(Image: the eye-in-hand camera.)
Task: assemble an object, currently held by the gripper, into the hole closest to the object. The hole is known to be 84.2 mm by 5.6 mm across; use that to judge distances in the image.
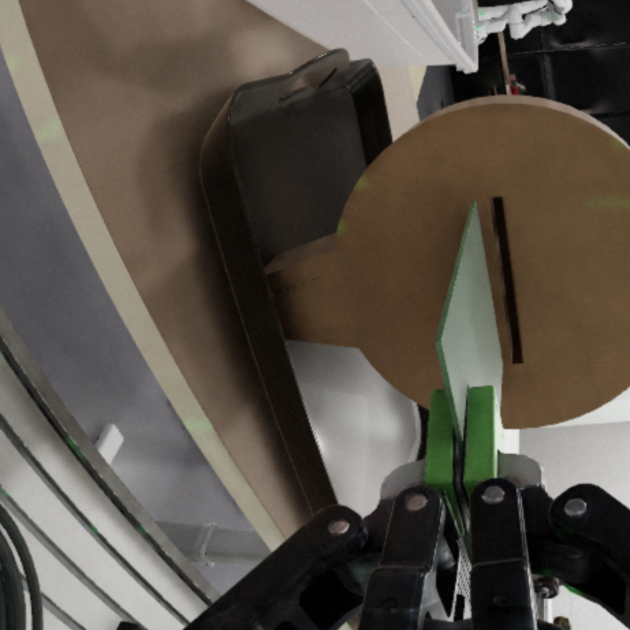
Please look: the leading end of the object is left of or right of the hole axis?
left
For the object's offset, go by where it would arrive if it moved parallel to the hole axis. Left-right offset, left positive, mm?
8.3 mm
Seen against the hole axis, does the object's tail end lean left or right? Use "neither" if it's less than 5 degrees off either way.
neither
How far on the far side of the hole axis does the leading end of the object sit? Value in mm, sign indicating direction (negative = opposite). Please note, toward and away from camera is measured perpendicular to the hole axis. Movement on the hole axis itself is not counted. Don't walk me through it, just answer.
-2.8
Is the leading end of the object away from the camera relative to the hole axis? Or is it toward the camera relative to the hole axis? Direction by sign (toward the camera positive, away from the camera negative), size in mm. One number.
2.8
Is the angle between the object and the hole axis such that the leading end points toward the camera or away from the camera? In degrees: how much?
0 degrees
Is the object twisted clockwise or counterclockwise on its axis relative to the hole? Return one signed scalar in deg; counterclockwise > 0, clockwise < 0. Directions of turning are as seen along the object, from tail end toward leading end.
1
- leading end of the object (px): (488, 287)
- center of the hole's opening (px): (507, 285)
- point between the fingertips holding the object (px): (468, 413)
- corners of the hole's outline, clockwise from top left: (489, 197), (501, 196), (523, 363), (511, 364)
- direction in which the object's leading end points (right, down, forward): [0.10, -0.45, 0.89]
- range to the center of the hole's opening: 27.6 cm
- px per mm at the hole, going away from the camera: 2.0
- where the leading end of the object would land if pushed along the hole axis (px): (490, 277)
